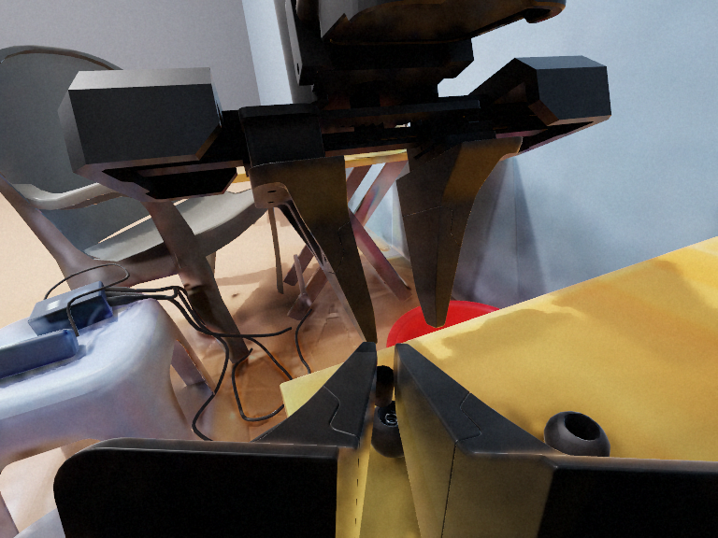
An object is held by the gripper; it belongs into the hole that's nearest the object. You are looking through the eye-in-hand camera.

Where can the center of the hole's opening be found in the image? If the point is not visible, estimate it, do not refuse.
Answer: (392, 413)
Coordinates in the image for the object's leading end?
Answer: (380, 398)
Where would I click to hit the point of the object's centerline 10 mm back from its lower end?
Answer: (383, 379)
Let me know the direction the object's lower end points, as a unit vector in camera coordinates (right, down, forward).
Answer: [-0.03, 0.83, 0.55]
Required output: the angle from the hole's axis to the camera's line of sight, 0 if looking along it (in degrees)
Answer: 38°
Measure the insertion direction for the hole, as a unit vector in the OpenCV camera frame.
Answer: [0.06, 0.88, 0.47]
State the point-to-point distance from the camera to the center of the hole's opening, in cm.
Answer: 12.1 cm
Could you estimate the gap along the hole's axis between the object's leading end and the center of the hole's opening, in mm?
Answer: 2.7 mm
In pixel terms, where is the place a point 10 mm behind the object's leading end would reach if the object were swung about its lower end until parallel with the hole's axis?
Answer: (379, 376)
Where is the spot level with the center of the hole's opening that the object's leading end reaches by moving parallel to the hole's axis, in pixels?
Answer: (381, 403)
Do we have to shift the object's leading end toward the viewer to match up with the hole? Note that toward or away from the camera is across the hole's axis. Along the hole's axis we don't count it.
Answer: Yes
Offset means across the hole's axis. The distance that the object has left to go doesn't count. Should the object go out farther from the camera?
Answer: No
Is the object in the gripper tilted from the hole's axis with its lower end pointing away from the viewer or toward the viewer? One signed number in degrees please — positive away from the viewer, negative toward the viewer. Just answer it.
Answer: 5
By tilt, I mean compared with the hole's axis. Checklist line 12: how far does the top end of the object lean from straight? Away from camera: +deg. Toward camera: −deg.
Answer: -5°
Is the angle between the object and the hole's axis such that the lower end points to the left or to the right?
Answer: Left
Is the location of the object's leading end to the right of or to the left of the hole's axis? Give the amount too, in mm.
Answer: Left, 3.6 mm
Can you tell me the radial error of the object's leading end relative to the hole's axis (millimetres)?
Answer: 5.5 mm
